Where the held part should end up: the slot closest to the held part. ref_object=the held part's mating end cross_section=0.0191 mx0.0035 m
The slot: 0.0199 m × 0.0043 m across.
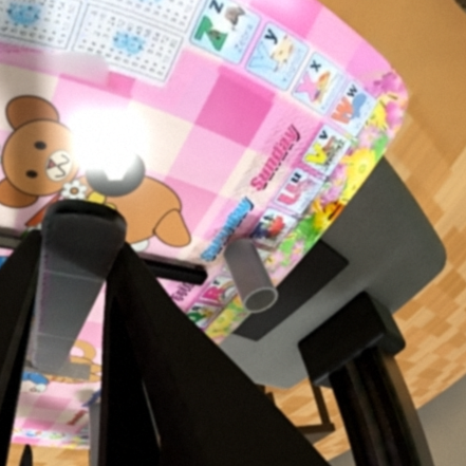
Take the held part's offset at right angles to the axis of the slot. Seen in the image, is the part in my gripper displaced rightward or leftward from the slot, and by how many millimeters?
Rightward, 4 mm
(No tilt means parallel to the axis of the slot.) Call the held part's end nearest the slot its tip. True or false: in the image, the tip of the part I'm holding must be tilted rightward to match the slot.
False
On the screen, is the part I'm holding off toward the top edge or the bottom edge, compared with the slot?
bottom
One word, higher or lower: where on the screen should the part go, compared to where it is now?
higher
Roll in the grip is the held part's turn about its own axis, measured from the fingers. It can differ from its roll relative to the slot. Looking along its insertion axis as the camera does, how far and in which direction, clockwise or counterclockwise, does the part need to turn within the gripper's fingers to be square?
It needs to turn 5° counterclockwise in the fingers.
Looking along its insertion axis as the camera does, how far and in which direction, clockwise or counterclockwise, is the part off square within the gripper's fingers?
It's 5° clockwise off square in the fingers.
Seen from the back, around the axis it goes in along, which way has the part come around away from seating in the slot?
Clockwise
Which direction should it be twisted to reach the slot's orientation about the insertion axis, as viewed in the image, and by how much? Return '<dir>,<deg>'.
counterclockwise,4
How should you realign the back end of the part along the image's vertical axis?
Tilt it down
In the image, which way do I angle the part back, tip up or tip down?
Tip up
